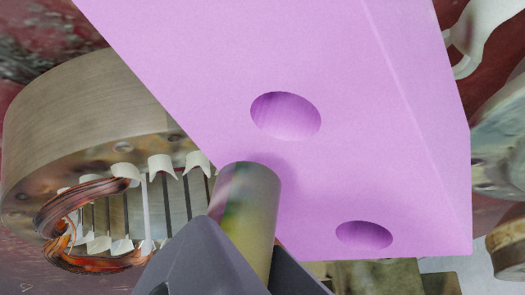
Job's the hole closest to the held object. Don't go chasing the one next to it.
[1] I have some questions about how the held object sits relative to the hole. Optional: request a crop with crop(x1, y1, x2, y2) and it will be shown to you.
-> crop(190, 45, 440, 295)
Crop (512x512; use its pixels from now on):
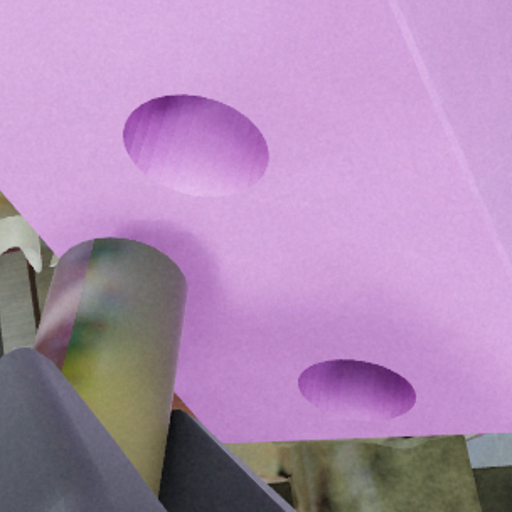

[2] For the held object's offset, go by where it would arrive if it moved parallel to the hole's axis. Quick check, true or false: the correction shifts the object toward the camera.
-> True

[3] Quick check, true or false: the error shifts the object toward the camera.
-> False

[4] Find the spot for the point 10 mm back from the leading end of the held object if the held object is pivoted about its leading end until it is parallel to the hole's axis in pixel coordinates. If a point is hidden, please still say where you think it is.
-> (94, 371)

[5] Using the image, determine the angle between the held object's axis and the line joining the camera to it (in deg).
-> 49

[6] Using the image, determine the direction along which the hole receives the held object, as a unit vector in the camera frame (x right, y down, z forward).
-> [0.23, -0.76, 0.61]

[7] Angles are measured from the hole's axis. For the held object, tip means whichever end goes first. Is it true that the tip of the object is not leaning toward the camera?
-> Yes

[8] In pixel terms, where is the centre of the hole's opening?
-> (195, 148)

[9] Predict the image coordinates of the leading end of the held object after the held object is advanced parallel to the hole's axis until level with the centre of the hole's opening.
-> (149, 191)

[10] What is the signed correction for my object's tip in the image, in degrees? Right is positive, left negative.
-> 4°

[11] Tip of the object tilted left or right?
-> Left

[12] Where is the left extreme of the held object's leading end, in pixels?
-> (54, 268)

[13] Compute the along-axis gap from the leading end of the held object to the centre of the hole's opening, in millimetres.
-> 12.0

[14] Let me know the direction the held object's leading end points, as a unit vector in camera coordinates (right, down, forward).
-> [0.14, -0.69, 0.71]

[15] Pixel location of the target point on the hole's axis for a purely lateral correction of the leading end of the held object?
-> (168, 244)

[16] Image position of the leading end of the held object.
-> (121, 283)
